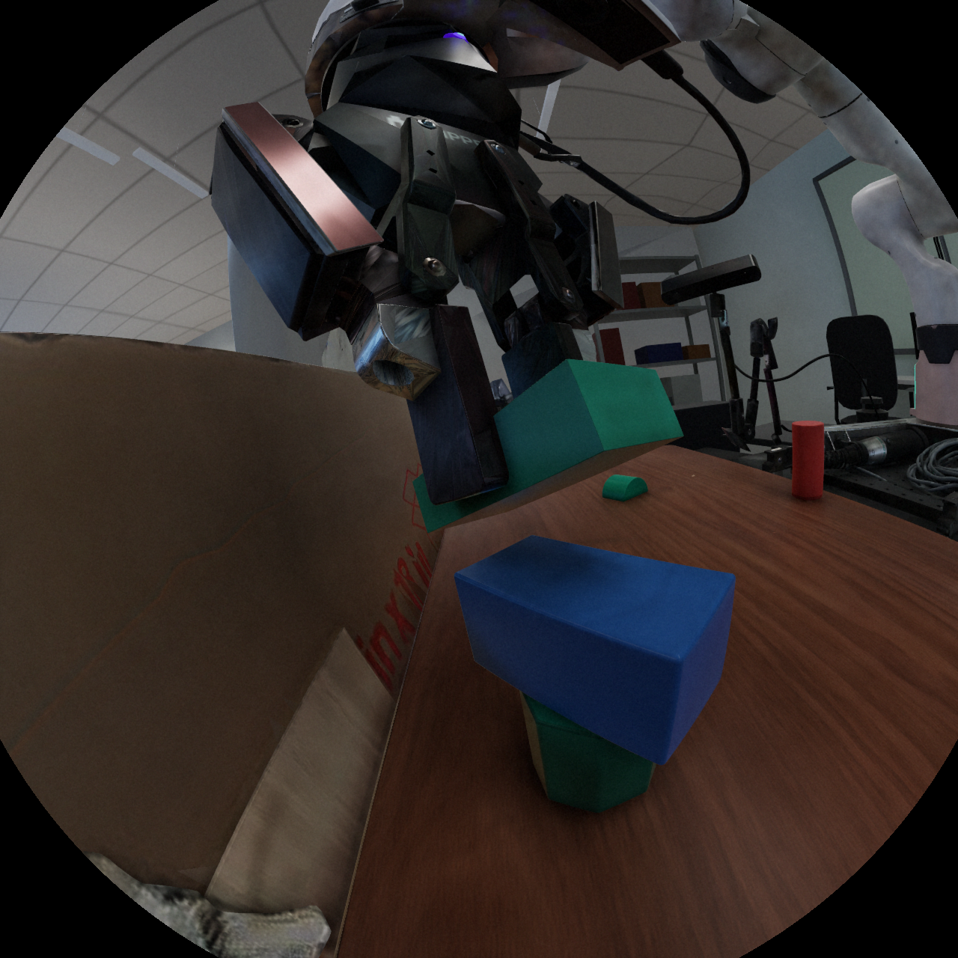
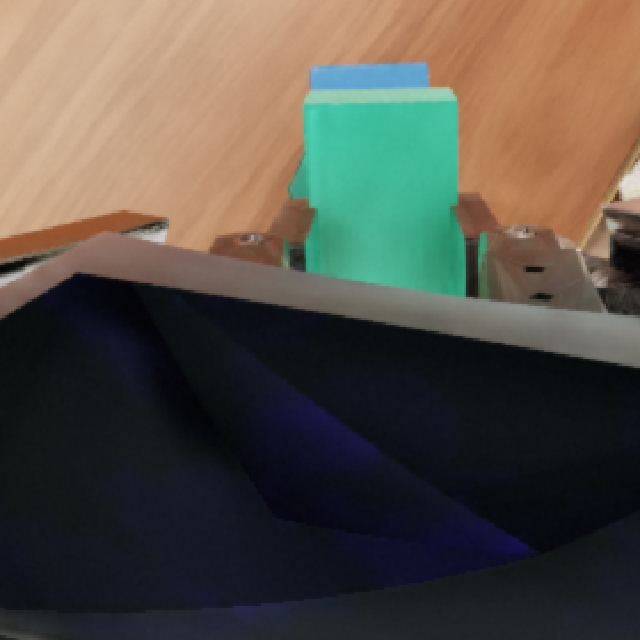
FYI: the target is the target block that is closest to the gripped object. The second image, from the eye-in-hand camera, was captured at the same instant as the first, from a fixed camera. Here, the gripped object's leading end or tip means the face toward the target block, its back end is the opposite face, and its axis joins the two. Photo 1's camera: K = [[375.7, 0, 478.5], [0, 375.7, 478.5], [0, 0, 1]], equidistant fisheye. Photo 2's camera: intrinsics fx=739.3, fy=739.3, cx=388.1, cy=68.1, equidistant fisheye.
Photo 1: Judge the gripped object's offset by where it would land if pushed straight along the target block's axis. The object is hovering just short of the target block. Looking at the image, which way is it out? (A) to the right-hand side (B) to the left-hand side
B
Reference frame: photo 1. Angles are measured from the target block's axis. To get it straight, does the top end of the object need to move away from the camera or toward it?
Toward
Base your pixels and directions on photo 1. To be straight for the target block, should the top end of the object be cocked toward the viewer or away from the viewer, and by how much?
Toward the viewer, 19°
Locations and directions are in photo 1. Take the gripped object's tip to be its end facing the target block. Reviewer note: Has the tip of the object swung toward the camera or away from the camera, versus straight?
The tip has swung 19° toward the camera.
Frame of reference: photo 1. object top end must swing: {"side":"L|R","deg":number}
{"side":"R","deg":11}
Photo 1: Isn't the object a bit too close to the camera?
No
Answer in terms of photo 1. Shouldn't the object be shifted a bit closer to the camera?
Yes
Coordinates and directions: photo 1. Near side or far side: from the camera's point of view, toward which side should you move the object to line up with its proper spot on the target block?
Near side
